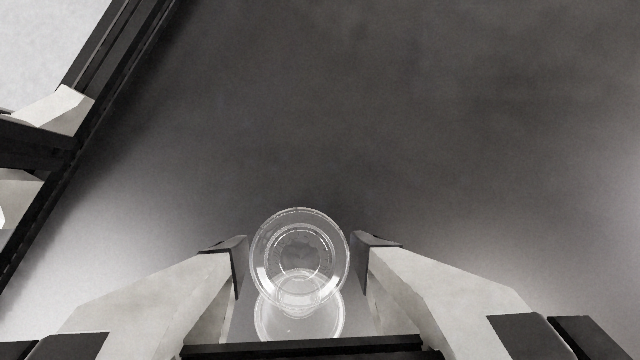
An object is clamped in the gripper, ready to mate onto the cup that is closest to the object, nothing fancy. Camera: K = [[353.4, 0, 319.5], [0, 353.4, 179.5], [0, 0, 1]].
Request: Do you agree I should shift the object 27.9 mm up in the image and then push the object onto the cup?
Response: No. That move goes the wrong way. Tilt the object's tail end 8° down in the image, pivoting on its leading end. Shift the object 27.9 mm down in the image. Then slide it straight on.
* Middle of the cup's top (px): [300, 315]
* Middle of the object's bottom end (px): [299, 258]
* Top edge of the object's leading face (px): [299, 207]
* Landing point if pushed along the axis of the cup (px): [299, 256]
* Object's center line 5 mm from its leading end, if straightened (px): [300, 260]
